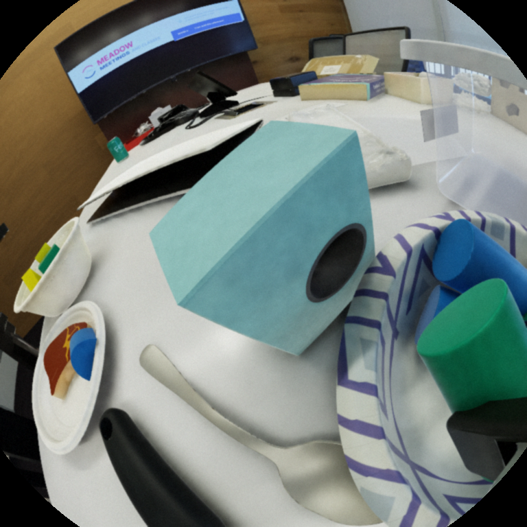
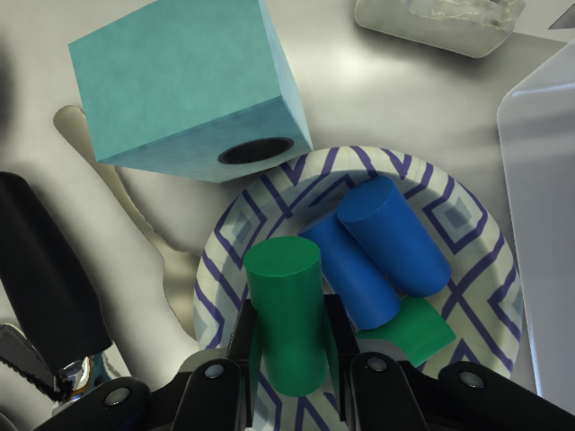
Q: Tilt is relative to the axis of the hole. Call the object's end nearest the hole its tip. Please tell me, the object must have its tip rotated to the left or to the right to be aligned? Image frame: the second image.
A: To the left.
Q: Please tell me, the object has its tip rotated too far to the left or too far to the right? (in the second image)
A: Too far to the right.
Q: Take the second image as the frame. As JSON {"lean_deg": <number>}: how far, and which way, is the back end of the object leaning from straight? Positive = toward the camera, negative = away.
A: {"lean_deg": -23}
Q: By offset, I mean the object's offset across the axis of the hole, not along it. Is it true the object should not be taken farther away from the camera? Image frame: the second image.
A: No
